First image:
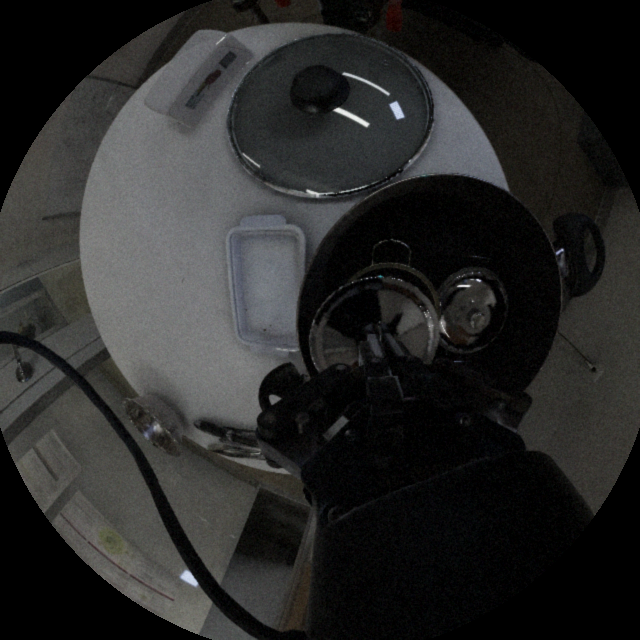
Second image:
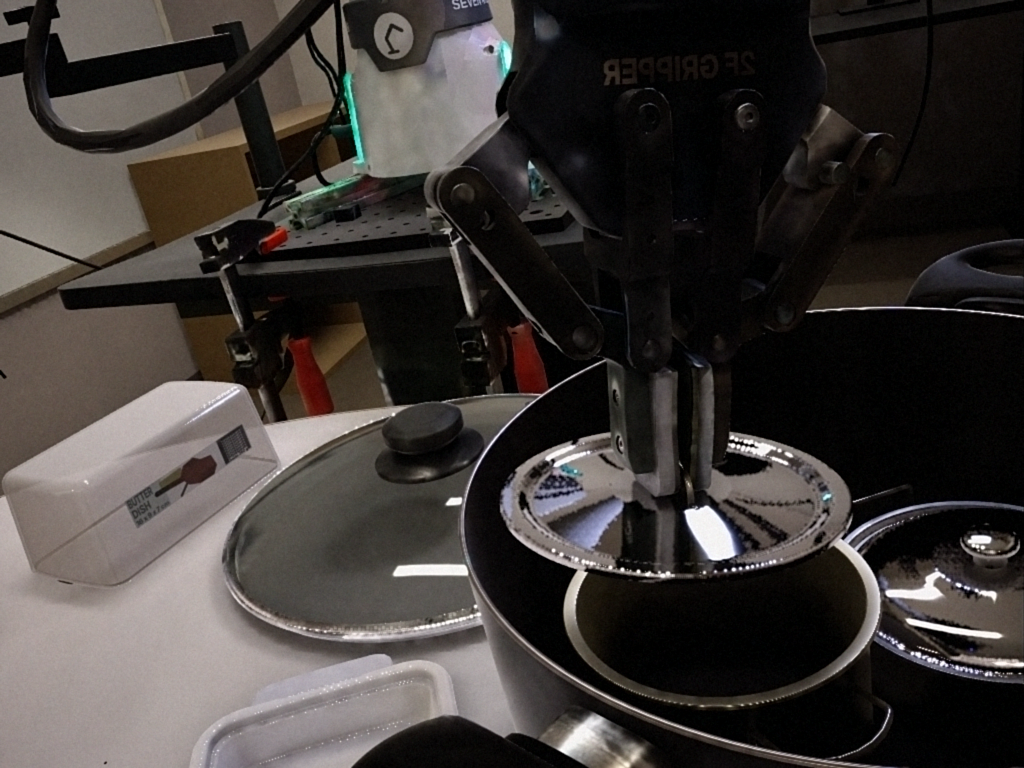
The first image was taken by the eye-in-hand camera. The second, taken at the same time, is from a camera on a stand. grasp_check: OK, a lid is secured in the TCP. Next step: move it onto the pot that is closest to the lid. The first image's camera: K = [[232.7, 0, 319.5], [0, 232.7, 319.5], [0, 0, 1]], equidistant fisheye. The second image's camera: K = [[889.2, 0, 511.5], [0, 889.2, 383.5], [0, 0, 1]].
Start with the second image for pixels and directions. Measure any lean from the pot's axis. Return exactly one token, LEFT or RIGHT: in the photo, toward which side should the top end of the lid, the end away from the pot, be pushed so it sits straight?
LEFT

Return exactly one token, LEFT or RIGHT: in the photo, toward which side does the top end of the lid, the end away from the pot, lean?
RIGHT

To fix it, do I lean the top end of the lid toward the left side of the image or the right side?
Left side

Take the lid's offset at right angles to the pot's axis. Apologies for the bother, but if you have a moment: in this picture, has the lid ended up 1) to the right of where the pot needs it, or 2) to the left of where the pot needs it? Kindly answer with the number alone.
2

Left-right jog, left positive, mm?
-9 mm

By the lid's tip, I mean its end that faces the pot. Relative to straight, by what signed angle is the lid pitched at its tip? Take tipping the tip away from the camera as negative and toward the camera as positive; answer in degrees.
+6°

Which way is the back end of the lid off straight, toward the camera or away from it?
Away from the camera, by 6°.

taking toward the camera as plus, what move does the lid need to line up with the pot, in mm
-8 mm
